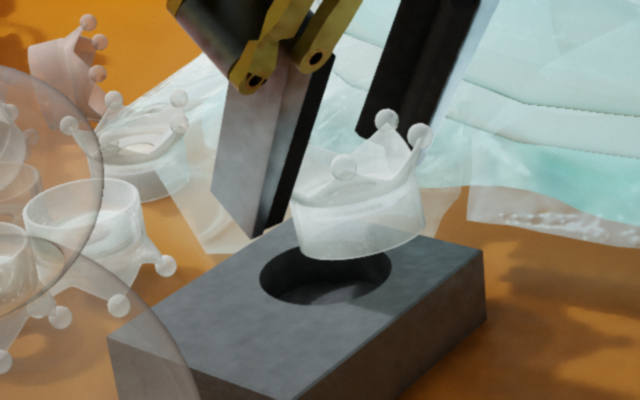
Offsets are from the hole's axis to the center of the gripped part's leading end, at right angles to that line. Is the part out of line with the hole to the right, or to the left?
right
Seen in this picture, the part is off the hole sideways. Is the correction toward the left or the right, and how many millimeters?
Toward the left, 12.4 mm
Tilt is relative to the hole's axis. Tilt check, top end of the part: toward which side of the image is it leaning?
Left
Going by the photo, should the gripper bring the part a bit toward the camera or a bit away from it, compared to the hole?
A bit toward the camera, 9.2 mm.
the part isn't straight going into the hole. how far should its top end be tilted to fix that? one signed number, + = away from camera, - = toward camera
-9°
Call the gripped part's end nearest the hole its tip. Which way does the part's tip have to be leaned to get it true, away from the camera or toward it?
Away
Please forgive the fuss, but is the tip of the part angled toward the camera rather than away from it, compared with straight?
Yes
